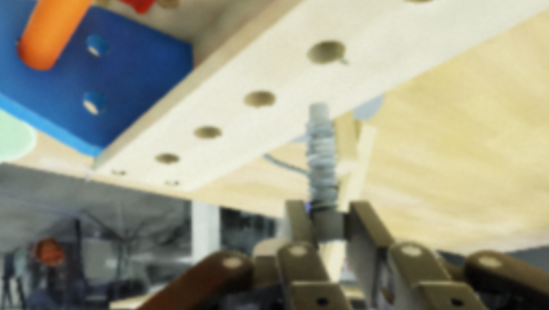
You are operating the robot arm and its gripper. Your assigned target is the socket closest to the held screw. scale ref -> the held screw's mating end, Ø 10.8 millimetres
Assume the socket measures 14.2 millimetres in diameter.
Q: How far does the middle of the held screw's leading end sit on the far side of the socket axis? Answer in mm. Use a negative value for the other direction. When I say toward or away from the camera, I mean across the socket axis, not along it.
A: 4.4
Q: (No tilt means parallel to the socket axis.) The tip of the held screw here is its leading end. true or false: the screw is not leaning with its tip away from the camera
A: true
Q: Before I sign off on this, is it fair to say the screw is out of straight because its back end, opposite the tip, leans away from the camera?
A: Yes
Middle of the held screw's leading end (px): [318, 105]
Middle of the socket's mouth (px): [326, 53]
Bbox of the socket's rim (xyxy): [307, 41, 346, 64]
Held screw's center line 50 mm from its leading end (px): [325, 239]
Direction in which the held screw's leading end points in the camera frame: [-0.03, -0.99, 0.12]
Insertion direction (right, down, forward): [-0.04, -0.96, 0.28]
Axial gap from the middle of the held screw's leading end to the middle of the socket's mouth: 18.5 mm
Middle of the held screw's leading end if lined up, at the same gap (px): [331, 97]
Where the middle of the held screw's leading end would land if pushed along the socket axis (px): [314, 62]
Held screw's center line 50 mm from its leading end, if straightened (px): [331, 235]
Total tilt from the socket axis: 9°
